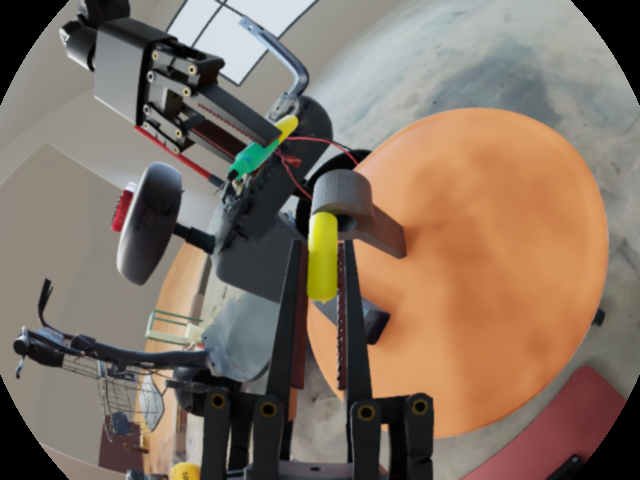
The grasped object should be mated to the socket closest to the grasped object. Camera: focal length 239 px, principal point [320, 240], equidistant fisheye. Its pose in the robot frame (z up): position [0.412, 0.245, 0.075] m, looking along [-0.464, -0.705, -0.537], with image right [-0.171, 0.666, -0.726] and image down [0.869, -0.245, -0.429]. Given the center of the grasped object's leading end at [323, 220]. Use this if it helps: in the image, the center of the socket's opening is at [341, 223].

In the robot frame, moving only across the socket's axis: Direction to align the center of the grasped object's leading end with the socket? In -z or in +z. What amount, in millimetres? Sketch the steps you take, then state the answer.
Move right ≈ 11.5 mm, along [-0.09, 0.68, -0.73]
Move away from the camera ≈ 5.7 mm, along [0.09, -0.72, -0.69]
z: 11.5 × -0.73 + 5.7 × -0.69 = -12.3 mm
Answer: -z, 12.3 mm
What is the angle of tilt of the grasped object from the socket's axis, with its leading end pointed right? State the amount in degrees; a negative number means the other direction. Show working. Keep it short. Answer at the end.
Leading end at [323, 220]
30 mm back along its center line: [322, 264]
If it were straight, that would be at [319, 264]
The difference has a component of 3.4 px right
At about 1.87 px/mm, that's 3.4 / 1.87 = 1.8 mm
Its back end leans asin(1.8 / 30) = 3° that way, so its leading end points left
Answer: -3
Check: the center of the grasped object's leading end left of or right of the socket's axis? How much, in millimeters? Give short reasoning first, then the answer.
Leading end at [323, 220], socket at [341, 223]
Gap along the axis ≈ 3.2 mm
Pushed straight in, it lands at [323, 216]
Its miss has a component of 18.5 px left
Scale that way ≈ 1.61 px/mm
Offset = 18.5 / 1.61 = 11.5 mm
Answer: left, 11.5 mm
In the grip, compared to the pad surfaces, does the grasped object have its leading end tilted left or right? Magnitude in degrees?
0°
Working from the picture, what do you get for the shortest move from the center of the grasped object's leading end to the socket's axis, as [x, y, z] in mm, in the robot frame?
[-0.5, 3.7, -12.3]
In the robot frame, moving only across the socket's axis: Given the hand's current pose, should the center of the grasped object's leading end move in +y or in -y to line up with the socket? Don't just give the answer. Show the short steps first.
Move right ≈ 11.5 mm, along [-0.09, 0.68, -0.73]
Move away from the camera ≈ 5.7 mm, along [0.09, -0.72, -0.69]
y: 11.5 × 0.68 + 5.7 × -0.72 = 3.7 mm
Answer: +y
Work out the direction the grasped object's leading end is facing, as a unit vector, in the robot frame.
[-0.99, -0.16, 0.05]
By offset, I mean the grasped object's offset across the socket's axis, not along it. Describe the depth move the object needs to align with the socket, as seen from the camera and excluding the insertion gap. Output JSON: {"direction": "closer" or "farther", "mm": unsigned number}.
{"direction": "farther", "mm": 5.7}
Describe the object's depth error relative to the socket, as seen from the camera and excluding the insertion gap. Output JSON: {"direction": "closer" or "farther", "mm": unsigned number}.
{"direction": "closer", "mm": 5.7}
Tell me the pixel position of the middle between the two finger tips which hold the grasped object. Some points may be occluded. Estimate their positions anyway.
[323, 257]
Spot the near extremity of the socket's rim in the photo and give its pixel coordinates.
[342, 214]
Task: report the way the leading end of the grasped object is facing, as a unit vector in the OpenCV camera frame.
[0.03, -0.84, 0.55]
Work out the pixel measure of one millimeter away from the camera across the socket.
1.0
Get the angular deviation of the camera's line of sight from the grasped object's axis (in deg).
52°
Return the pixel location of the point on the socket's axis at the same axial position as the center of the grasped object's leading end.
[341, 227]
